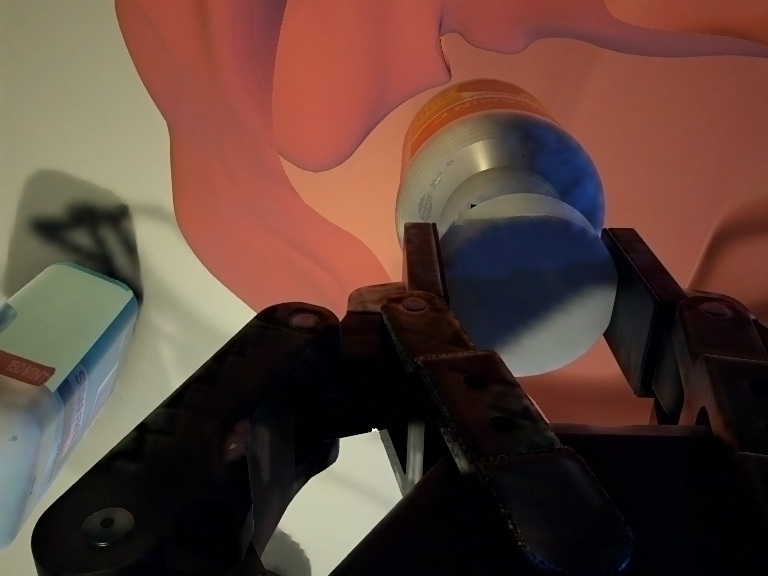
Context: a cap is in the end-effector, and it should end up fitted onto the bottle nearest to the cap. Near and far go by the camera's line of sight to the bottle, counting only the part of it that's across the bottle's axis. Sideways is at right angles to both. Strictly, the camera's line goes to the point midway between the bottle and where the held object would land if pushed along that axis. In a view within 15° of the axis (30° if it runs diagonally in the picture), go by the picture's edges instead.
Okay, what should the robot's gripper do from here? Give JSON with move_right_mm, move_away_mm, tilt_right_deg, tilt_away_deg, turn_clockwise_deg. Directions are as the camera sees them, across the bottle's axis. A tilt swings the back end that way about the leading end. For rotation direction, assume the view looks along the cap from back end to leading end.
{"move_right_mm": 0.4, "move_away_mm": -1.9, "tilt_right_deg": -1, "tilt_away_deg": -5, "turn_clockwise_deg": 0}
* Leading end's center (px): [516, 275]
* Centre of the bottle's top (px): [509, 250]
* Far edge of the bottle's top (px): [528, 305]
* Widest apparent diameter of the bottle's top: 132 px
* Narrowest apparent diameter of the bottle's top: 119 px
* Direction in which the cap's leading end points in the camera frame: [-0.01, -0.47, 0.88]
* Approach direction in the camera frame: [0.04, -0.40, 0.91]
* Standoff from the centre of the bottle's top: 11.0 mm
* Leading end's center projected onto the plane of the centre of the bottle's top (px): [510, 257]
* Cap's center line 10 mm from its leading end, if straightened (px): [522, 293]
